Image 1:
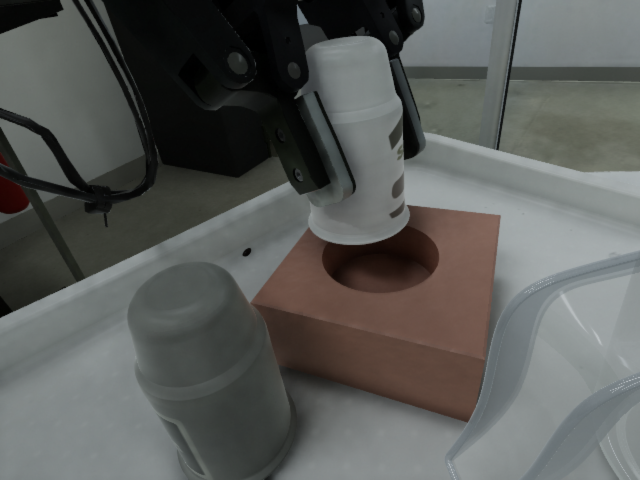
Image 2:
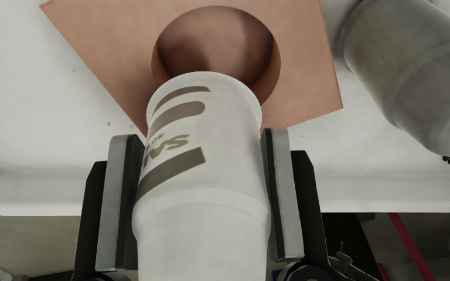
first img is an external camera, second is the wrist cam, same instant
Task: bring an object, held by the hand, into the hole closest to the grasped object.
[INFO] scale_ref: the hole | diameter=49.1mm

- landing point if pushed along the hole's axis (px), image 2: (204, 105)
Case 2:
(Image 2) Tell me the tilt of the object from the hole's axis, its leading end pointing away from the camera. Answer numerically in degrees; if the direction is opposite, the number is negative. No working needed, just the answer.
-2
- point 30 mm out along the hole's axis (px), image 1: (377, 191)
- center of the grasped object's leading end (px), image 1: (358, 219)
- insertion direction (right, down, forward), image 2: [-0.04, -0.67, 0.74]
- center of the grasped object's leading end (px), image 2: (204, 118)
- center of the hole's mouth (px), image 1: (379, 253)
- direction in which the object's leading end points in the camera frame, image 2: [-0.04, -0.69, 0.72]
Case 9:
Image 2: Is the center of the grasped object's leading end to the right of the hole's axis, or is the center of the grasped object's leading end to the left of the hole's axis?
left
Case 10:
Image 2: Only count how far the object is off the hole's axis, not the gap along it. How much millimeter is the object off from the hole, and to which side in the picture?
4.7 mm to the left
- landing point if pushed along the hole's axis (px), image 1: (359, 235)
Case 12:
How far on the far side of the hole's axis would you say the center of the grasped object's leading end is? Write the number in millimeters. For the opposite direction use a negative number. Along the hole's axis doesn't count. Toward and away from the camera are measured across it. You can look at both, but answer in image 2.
15.9
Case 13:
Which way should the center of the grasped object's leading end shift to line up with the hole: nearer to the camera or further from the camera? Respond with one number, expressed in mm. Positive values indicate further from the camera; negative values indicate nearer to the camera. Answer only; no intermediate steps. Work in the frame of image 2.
-15.9
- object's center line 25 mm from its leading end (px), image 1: (353, 167)
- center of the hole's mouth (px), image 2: (216, 71)
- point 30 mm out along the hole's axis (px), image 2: (218, 119)
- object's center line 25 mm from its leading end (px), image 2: (204, 165)
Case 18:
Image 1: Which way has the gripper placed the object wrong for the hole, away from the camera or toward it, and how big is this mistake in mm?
Away from the camera, 14.4 mm.
